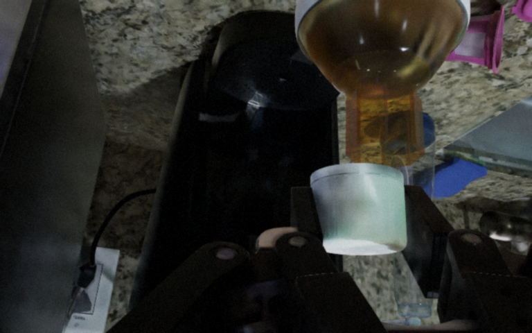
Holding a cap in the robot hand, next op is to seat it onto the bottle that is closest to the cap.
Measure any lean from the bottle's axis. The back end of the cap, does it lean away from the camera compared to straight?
Yes

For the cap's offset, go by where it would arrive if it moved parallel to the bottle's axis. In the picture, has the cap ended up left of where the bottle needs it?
Yes

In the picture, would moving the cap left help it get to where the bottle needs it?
No

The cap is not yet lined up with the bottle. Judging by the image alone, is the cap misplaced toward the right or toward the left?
Toward the left
